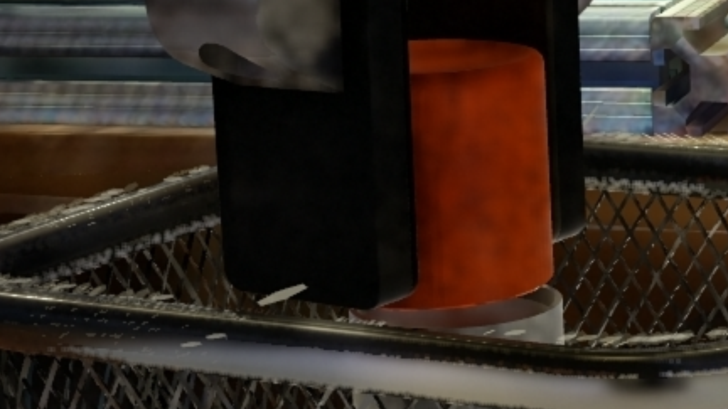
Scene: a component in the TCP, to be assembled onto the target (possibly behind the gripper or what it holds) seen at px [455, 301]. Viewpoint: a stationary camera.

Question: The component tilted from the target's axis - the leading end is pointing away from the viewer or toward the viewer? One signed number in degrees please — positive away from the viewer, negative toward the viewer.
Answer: +1

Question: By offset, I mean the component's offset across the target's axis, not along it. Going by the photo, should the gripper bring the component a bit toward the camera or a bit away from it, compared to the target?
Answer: A bit away from the camera, 2 mm.

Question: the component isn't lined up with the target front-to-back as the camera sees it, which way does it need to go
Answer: back, away from the camera

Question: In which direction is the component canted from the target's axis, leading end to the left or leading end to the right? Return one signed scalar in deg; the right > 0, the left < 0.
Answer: 0

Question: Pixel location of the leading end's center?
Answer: [430, 279]

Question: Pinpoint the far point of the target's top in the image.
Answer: [454, 276]

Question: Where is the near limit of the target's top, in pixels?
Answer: [457, 328]

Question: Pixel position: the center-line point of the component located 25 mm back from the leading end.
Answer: [420, 57]

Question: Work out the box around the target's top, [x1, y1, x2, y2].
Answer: [348, 276, 562, 329]

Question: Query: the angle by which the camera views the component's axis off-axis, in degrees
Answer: 76 degrees

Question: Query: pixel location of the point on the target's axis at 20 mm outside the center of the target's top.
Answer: [448, 126]

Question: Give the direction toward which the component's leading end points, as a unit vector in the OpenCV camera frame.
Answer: [0.03, 0.98, 0.18]

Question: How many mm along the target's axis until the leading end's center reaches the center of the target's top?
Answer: 3 mm

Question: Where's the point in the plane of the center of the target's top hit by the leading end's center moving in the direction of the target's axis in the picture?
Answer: [431, 305]

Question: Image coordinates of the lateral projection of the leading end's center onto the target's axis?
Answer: [454, 274]
